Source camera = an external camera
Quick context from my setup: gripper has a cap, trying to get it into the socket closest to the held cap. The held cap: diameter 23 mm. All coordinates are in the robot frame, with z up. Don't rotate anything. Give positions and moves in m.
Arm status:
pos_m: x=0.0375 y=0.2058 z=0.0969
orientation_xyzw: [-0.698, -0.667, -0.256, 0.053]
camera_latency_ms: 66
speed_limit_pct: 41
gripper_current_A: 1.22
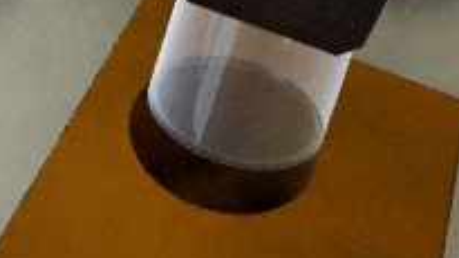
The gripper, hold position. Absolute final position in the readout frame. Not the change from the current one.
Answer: x=0.0375 y=0.2058 z=0.0969
